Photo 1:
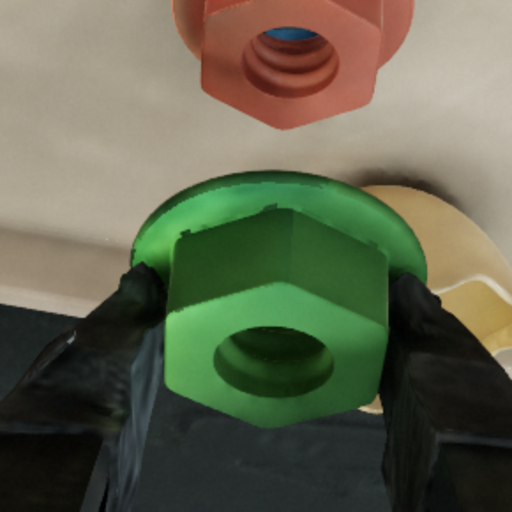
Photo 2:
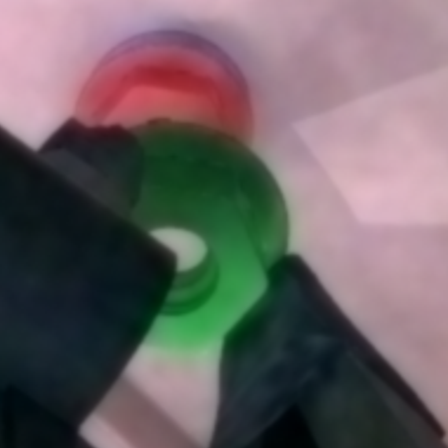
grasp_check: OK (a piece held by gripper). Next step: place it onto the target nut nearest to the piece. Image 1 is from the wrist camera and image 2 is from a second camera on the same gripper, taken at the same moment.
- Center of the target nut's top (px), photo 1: (289, 64)
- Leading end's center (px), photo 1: (278, 266)
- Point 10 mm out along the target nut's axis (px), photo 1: (287, 117)
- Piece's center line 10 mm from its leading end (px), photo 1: (274, 338)
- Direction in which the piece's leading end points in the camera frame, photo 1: [0.04, -0.64, 0.77]
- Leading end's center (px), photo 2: (170, 227)
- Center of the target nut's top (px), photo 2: (162, 153)
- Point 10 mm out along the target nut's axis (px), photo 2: (162, 175)
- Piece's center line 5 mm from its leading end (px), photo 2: (170, 243)
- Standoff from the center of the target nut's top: 32.3 mm
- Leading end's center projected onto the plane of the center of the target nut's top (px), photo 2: (171, 145)
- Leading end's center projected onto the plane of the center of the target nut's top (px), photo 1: (286, 75)

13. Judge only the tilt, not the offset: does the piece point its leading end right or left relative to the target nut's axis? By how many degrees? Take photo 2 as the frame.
Right, 0.1°

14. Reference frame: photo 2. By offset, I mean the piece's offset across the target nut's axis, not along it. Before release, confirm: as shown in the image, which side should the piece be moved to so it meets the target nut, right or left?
Left

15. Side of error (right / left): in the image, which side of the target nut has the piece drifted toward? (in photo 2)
Right

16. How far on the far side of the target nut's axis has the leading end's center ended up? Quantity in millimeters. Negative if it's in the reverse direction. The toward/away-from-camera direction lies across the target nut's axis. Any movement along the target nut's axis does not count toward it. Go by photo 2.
-1.6

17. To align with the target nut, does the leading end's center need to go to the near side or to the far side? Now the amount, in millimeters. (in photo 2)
Far side, 1.6 mm

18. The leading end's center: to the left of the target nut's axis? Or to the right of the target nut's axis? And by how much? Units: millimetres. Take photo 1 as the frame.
Left, 0.3 mm

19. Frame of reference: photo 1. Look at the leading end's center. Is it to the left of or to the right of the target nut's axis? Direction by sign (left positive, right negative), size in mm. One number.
0.3
